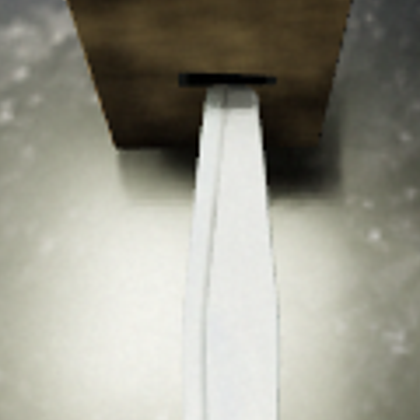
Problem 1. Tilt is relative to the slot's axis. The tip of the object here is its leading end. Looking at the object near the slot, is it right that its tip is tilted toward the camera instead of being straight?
No
